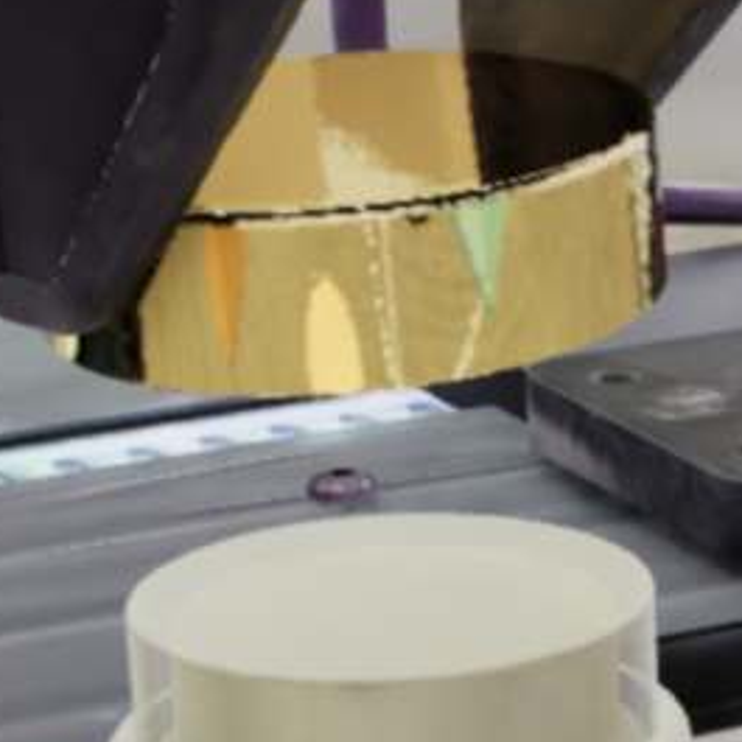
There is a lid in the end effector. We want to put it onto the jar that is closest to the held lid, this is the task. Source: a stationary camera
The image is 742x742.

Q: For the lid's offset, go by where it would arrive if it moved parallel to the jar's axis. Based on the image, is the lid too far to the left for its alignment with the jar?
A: Yes

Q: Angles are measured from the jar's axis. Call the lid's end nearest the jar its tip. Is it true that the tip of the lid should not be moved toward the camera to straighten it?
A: No

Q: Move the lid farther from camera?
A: No

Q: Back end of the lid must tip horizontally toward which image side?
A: Right

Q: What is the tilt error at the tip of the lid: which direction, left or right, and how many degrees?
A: Right, 2.6°

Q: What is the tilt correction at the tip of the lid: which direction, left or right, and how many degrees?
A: Left, 2.6°
